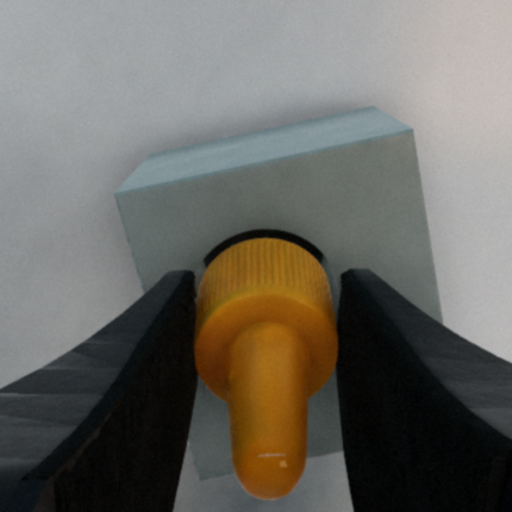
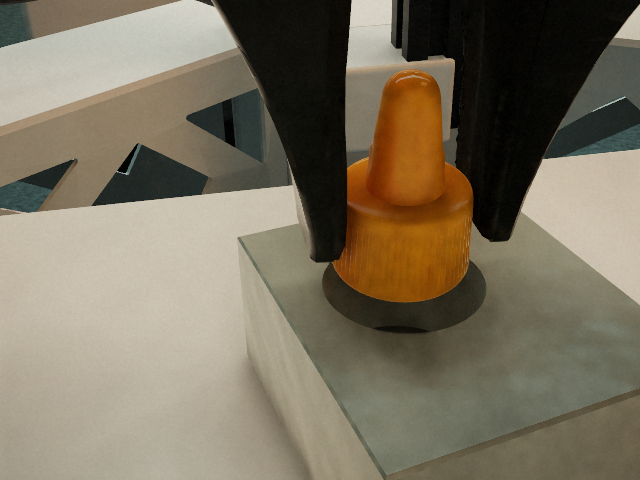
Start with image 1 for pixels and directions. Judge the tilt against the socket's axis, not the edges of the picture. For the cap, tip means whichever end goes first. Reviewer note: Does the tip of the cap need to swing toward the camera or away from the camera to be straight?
The tip needs to swing 5.1° away from the camera.
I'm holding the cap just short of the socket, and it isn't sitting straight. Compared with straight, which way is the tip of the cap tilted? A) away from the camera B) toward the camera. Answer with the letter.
B
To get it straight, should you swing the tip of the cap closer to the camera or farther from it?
farther
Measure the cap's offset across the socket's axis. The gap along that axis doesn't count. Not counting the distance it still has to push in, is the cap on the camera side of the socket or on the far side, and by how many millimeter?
On the camera side, 3.6 mm.
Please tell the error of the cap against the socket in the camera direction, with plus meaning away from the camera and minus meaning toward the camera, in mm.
-3.6 mm
